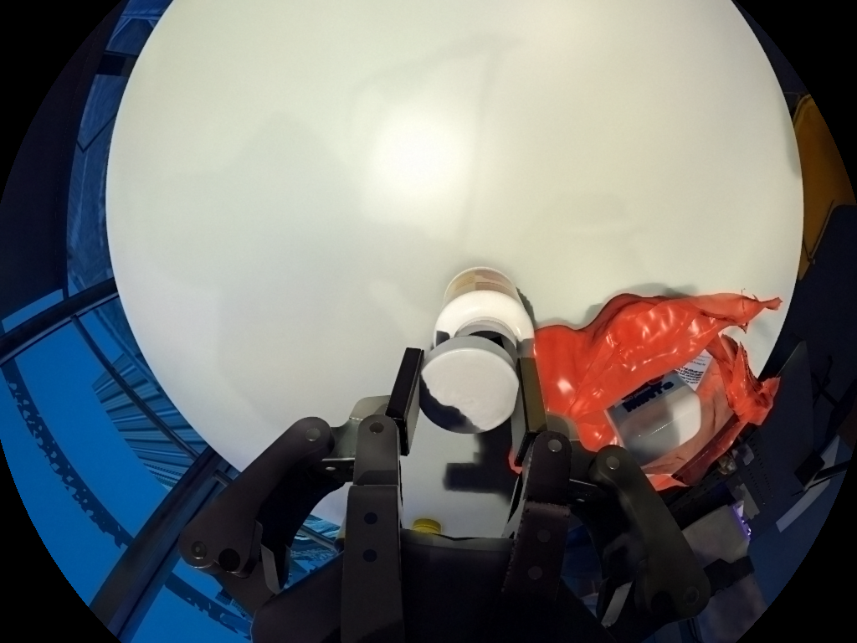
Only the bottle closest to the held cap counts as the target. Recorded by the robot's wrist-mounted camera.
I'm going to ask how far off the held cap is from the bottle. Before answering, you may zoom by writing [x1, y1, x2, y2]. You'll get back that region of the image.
[370, 230, 560, 420]
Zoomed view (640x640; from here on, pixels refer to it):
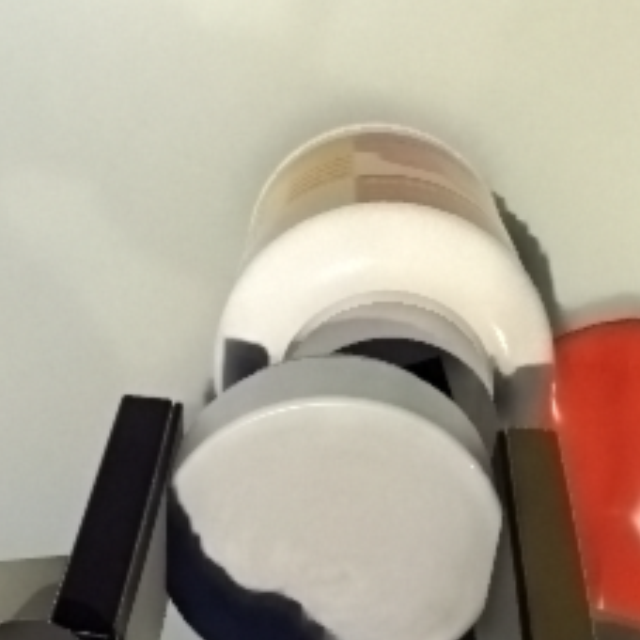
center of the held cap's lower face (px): x=332, y=486
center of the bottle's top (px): x=388, y=440
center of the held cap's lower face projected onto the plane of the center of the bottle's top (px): x=334, y=419
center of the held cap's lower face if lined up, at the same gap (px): x=391, y=509
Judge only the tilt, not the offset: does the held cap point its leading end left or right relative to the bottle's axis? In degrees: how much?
left, 0.8°
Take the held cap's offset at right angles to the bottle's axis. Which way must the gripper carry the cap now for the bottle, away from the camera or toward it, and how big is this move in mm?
Away from the camera, 3.6 mm.
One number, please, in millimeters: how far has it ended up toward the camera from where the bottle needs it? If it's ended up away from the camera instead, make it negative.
+3.6 mm
